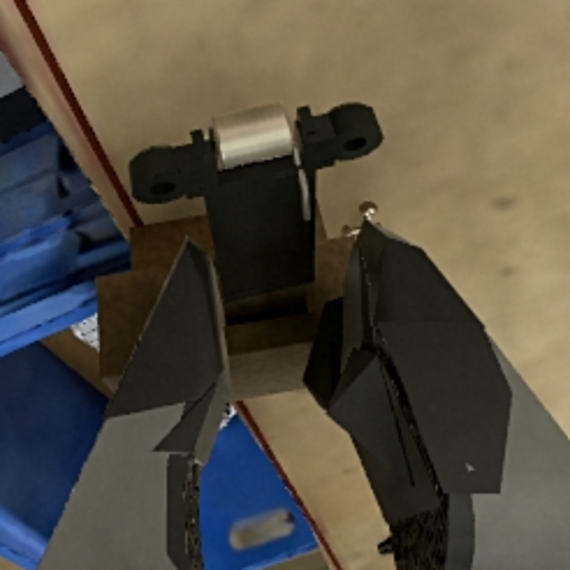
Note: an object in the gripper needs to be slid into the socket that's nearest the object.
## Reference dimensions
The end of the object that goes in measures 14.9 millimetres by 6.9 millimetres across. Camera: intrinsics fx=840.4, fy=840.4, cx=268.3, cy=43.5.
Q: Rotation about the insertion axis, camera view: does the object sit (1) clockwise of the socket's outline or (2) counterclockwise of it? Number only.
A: 2
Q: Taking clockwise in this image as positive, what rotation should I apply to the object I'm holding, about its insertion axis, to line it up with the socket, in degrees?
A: +5°
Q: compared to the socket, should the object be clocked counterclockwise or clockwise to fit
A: clockwise
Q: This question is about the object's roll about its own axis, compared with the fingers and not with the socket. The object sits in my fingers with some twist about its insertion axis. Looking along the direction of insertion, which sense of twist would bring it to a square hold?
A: Clockwise
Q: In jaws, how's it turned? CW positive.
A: -10°
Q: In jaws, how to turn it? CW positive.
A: +10°
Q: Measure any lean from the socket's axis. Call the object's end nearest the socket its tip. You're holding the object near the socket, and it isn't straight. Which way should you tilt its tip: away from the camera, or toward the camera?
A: away
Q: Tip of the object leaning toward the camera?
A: Yes
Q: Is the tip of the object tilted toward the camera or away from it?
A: toward
